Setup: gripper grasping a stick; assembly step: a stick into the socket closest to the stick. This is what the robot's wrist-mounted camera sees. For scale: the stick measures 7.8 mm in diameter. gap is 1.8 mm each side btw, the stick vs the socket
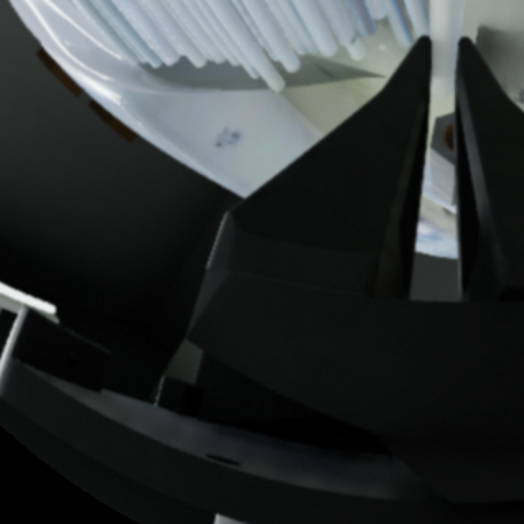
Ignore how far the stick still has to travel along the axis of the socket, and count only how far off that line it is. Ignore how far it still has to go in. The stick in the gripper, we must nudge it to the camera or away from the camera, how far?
To the camera, 5.5 mm.
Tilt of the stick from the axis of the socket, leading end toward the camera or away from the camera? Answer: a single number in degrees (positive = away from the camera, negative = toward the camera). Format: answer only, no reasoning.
0
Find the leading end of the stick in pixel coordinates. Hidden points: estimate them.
(442, 85)
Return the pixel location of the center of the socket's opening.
(461, 136)
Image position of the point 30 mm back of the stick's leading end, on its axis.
(445, 28)
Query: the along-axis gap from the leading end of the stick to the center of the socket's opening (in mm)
26.2 mm
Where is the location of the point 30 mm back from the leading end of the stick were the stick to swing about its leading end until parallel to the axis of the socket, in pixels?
(443, 28)
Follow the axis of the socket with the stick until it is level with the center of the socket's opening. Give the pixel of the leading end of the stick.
(441, 120)
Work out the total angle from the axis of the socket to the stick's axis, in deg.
1 degree
